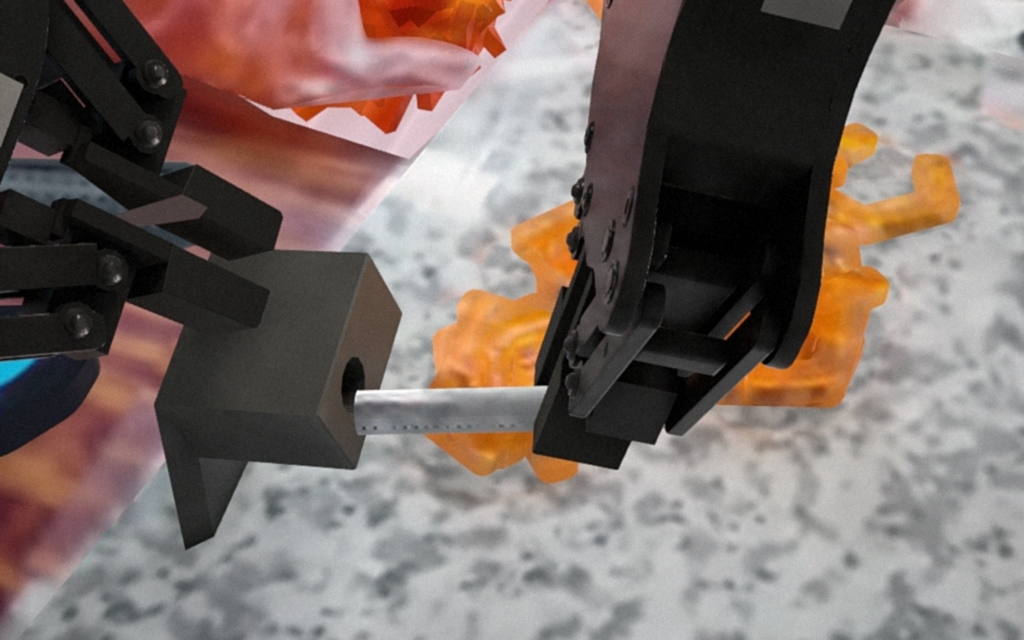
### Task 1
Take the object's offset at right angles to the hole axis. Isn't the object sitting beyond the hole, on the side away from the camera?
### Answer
No
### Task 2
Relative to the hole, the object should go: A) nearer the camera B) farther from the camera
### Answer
B
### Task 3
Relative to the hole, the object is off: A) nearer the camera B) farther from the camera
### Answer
A
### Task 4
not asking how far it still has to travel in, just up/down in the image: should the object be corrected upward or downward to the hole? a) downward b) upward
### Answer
b
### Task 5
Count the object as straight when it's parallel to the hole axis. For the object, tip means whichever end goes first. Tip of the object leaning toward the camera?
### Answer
Yes
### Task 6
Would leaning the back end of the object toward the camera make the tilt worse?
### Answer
No
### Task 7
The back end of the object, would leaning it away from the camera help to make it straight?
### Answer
No
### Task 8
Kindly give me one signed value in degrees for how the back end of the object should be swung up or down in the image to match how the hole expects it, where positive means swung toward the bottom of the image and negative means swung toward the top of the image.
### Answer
+5°
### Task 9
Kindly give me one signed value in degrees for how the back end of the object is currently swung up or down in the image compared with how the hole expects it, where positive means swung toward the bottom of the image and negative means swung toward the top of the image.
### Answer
-5°
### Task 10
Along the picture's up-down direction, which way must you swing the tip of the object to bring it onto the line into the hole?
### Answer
Upward
